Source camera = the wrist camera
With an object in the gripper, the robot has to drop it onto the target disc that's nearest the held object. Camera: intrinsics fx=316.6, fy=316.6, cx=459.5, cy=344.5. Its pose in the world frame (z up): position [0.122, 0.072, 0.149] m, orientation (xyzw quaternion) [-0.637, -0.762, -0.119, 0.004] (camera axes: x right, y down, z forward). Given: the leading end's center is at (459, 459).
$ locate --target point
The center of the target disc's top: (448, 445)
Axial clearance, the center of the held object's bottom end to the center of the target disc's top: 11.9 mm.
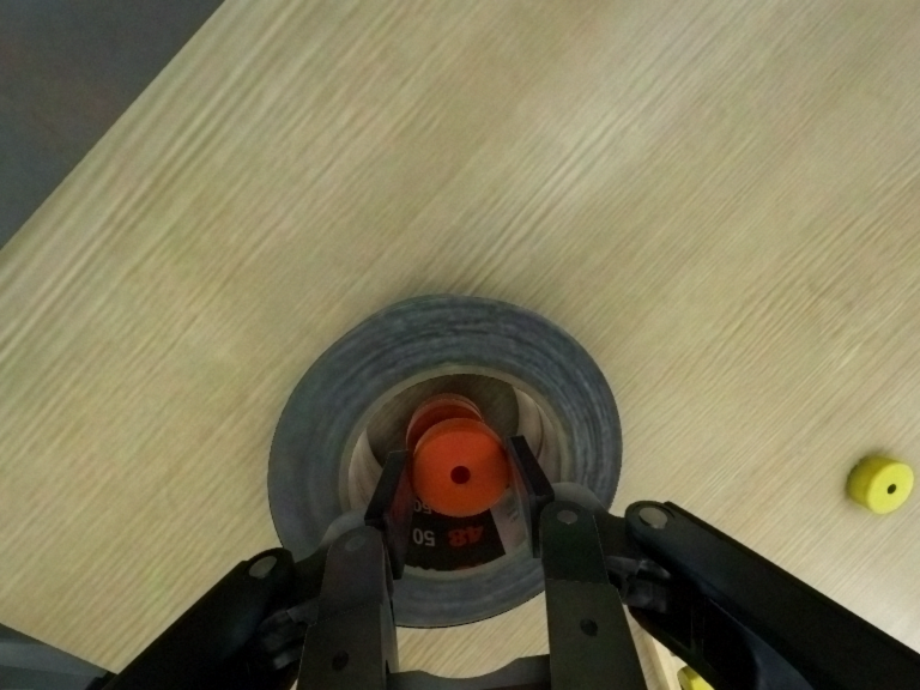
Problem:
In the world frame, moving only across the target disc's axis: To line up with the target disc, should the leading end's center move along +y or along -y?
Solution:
-y

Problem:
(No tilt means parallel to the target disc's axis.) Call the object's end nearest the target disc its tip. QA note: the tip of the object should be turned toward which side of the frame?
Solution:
Left

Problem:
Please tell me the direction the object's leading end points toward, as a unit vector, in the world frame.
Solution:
[-0.04, 0.13, -0.99]

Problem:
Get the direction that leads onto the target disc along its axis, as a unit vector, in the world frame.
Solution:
[0.00, 0.00, -1.00]

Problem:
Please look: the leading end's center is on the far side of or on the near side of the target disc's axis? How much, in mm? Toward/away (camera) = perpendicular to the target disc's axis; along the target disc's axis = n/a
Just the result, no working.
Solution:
Far side, 1 mm

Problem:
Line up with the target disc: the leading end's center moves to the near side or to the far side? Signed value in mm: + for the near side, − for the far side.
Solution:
1

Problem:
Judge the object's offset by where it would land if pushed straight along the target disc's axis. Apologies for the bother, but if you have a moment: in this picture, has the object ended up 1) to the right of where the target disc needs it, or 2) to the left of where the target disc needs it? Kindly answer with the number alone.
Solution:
1

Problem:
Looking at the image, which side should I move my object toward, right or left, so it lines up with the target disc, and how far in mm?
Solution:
Left, 3 mm
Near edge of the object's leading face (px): (448, 418)
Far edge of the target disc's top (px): (458, 481)
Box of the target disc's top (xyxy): [407, 406, 488, 483]
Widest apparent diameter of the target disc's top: 83 px
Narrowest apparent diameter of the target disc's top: 75 px
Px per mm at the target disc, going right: 2.3
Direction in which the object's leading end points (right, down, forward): [-0.02, -0.19, 0.98]
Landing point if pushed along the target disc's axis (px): (455, 445)
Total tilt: 7.7°
